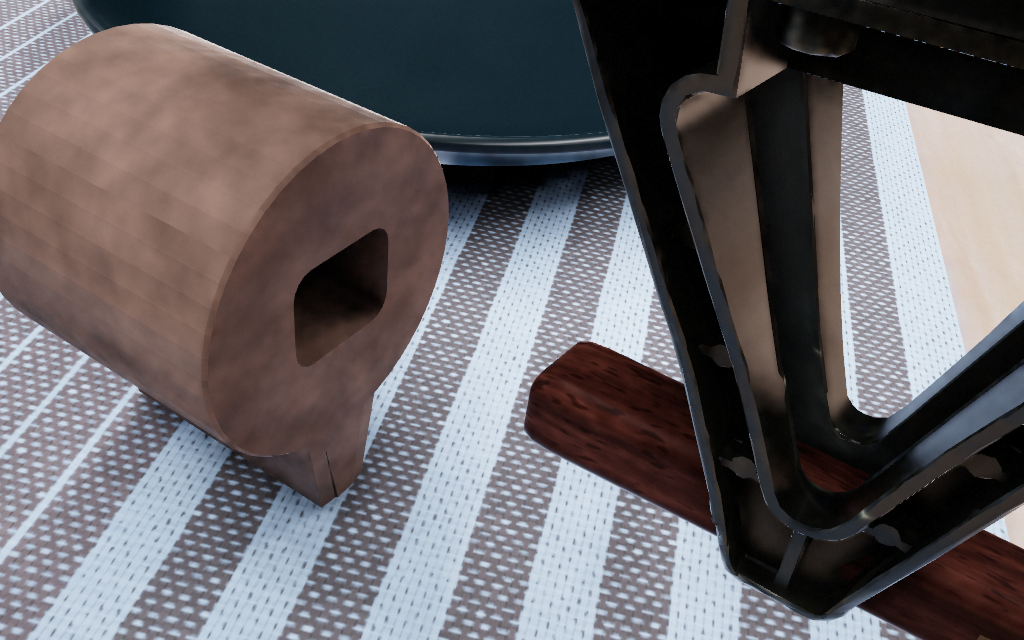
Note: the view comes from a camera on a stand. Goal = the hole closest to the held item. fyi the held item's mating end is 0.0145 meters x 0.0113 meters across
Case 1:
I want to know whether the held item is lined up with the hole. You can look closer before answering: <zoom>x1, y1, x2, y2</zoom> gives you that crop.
<zoom>130, 10, 760, 640</zoom>
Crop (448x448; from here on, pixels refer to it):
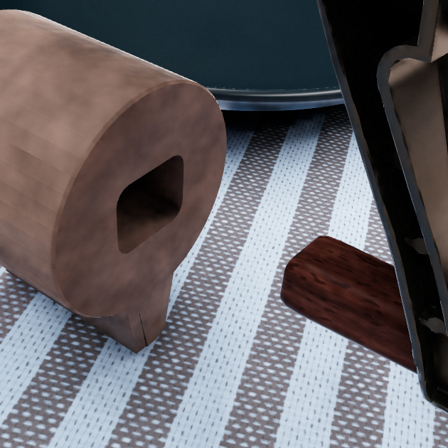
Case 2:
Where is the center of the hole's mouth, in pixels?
[151, 204]
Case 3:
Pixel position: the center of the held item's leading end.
[298, 265]
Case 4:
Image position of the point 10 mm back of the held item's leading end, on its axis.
[344, 289]
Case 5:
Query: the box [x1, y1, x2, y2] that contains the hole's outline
[115, 149, 184, 260]
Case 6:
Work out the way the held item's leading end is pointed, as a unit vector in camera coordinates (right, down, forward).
[-0.83, -0.40, 0.40]
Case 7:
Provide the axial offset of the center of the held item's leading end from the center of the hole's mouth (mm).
33.3
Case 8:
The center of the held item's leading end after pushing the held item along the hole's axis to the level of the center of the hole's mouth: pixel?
[161, 195]
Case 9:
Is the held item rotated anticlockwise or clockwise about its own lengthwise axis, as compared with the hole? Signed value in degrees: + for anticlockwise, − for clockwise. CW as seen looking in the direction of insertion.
-7
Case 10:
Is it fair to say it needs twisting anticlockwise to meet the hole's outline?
Yes
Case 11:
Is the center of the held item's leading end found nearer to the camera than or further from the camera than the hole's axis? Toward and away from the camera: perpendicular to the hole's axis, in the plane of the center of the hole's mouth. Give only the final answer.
further
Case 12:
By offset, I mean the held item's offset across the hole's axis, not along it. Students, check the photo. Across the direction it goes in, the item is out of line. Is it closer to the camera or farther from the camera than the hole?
Farther
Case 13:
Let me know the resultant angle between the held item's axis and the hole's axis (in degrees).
2
